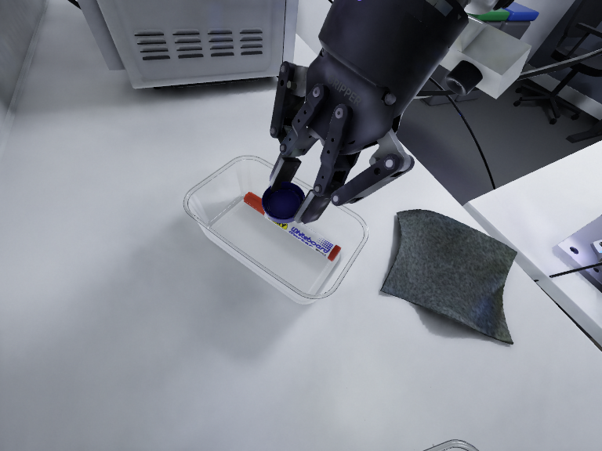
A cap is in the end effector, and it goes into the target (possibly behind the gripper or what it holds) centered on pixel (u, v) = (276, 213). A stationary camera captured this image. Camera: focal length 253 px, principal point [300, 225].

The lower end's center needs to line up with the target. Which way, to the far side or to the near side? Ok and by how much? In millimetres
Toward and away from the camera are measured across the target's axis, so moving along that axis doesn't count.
near side, 1 mm
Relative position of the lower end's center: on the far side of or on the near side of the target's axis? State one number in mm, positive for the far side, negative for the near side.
+1
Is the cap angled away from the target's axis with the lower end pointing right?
yes
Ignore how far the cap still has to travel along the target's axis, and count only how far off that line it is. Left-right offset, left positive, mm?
-7 mm
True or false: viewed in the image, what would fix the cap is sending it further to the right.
False
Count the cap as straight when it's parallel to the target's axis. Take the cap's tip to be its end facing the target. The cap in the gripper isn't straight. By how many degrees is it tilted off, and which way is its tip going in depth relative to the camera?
10°, tip away from the camera
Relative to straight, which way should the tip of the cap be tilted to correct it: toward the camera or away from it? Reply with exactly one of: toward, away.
toward
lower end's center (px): [284, 204]
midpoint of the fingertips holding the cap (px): [288, 204]
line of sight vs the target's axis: 38°
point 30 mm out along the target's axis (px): [278, 193]
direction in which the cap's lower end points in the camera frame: [0.02, 0.42, 0.91]
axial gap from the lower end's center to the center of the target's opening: 14 mm
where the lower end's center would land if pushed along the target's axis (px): [283, 213]
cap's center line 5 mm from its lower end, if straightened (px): [284, 201]
